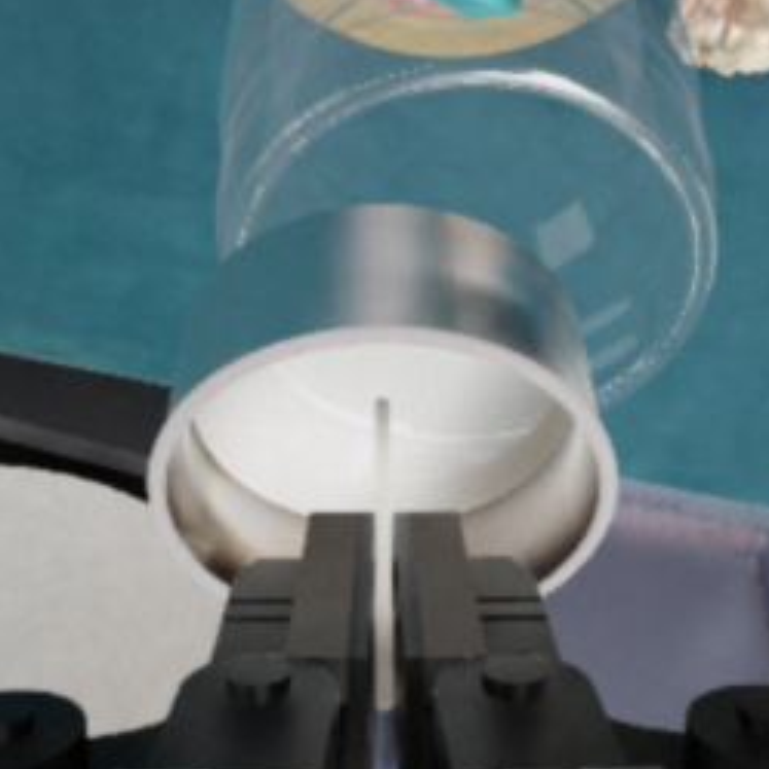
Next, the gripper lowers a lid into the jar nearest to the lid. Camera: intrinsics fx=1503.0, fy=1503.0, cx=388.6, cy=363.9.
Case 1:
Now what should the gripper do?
Shift the lid 10.7 mm right and 2.0 mm towards the camera. Then guide it straight in.
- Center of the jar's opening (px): (467,277)
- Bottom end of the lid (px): (381,361)
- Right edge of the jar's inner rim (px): (690,271)
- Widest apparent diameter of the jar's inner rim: 442 px
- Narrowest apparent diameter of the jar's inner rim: 340 px
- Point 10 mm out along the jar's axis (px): (471,332)
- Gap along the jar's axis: 12.6 mm
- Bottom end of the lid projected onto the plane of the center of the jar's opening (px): (382,292)
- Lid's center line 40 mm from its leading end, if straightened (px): (381,637)
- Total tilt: 1 degree
